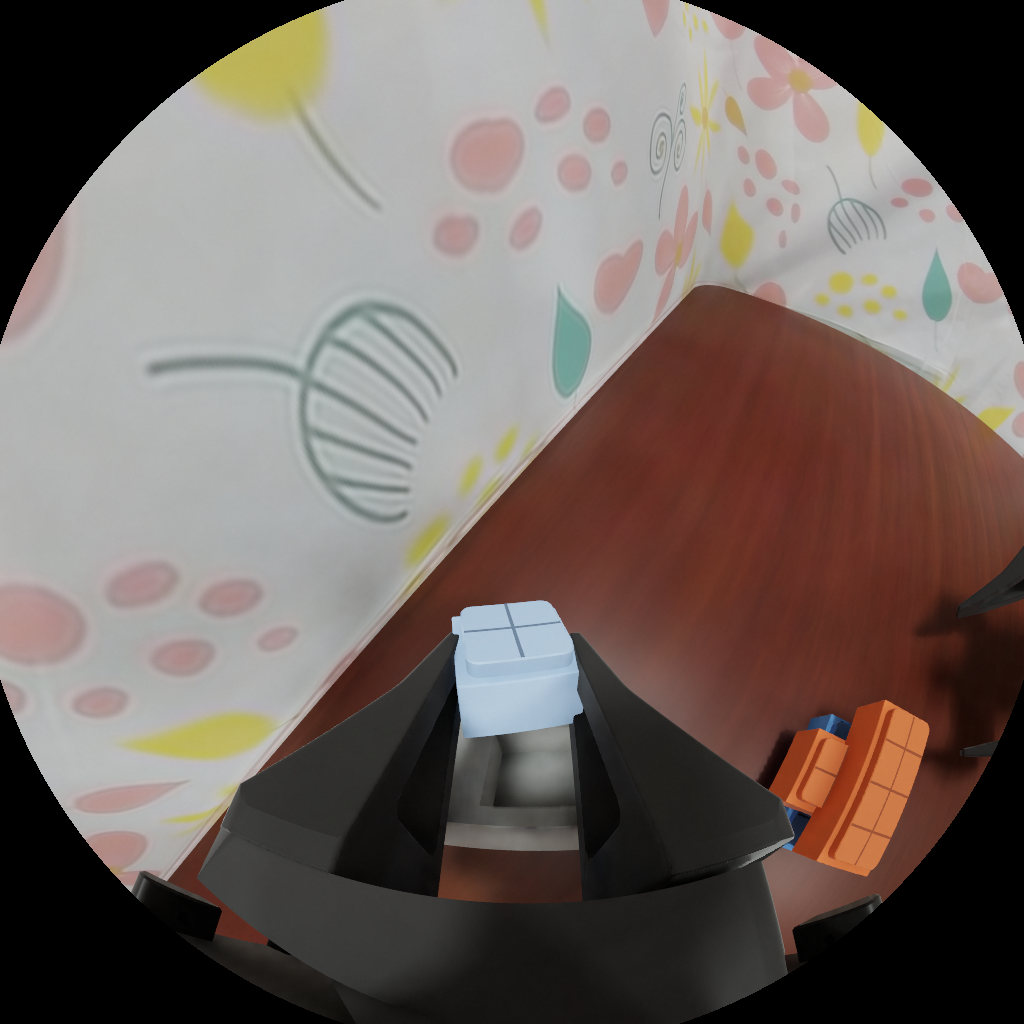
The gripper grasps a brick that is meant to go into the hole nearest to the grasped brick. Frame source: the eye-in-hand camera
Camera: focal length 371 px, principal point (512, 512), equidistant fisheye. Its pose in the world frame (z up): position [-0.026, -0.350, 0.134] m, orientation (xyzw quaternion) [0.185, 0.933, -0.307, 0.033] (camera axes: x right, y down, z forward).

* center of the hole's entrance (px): (536, 765)
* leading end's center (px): (513, 692)
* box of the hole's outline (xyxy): [479, 725, 589, 805]
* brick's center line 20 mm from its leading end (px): (513, 639)
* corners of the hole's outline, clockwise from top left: (494, 730), (586, 725), (589, 804), (479, 805)
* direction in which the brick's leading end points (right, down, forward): [0.01, 0.96, 0.28]
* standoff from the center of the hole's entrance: 27.6 mm
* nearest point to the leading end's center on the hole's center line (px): (523, 712)
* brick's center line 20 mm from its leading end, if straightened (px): (500, 640)
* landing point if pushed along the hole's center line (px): (527, 746)
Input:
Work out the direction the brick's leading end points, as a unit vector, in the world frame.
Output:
[0.33, 0.55, -0.76]
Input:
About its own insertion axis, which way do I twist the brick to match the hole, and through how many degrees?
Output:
Clockwise, through 17 degrees.
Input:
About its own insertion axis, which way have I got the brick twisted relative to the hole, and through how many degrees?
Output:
Counterclockwise, through 17 degrees.
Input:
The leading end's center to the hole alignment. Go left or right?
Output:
right
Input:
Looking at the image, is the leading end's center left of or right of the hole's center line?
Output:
left
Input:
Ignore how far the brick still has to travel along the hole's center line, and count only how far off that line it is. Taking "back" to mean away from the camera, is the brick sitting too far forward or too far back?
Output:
too far back
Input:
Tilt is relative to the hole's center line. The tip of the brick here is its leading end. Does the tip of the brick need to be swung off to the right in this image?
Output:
Yes.
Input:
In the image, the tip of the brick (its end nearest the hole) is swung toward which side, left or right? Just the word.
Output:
left
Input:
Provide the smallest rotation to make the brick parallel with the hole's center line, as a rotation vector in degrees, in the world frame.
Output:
[1, 8, 6]
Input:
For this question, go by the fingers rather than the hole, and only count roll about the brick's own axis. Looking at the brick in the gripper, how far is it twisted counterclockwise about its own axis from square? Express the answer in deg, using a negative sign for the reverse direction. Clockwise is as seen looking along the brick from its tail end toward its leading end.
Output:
12
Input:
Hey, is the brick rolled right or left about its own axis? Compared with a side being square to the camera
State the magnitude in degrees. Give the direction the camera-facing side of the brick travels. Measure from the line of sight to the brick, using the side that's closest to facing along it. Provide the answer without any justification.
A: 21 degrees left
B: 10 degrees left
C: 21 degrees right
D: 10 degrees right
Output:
D
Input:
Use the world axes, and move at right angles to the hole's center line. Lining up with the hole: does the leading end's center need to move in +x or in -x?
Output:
-x
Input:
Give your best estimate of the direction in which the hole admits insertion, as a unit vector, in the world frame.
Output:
[0.17, 0.60, -0.78]
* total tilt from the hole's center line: 10 degrees
